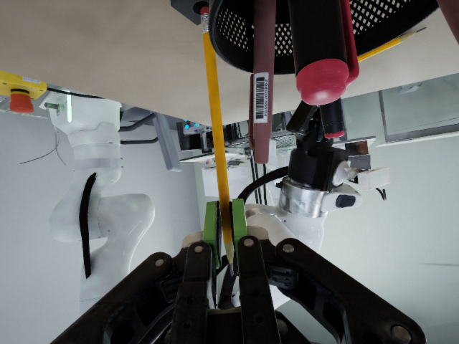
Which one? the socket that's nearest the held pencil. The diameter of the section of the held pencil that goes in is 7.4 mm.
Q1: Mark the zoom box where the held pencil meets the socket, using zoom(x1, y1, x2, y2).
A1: zoom(160, 0, 260, 100)
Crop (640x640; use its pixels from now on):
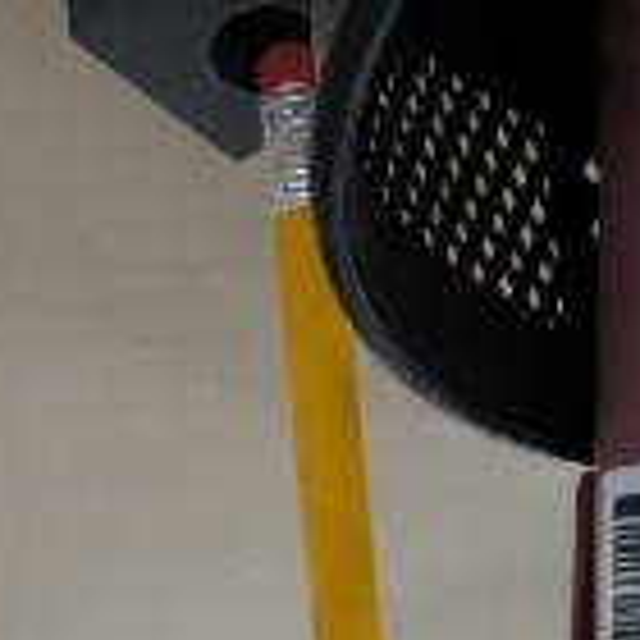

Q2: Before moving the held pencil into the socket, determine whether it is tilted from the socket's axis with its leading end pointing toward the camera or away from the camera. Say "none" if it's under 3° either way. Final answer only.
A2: toward

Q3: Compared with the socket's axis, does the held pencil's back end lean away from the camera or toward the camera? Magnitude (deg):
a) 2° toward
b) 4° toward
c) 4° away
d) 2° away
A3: c

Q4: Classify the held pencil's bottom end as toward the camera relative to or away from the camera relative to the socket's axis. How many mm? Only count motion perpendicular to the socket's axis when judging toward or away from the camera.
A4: toward, 0.8 mm

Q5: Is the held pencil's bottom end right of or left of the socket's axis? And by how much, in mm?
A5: right, 2.0 mm

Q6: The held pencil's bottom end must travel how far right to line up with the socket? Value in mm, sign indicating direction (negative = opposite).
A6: -2.0
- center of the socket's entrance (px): (269, 52)
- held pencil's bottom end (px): (289, 59)
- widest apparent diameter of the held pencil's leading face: 63 px
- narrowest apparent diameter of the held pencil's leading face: 41 px
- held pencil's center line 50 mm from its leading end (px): (338, 545)
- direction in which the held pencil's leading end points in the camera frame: [-0.10, -0.99, -0.06]
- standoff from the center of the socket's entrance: 1.5 mm
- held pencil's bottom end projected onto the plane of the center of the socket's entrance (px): (288, 45)
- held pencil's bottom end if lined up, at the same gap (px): (270, 66)
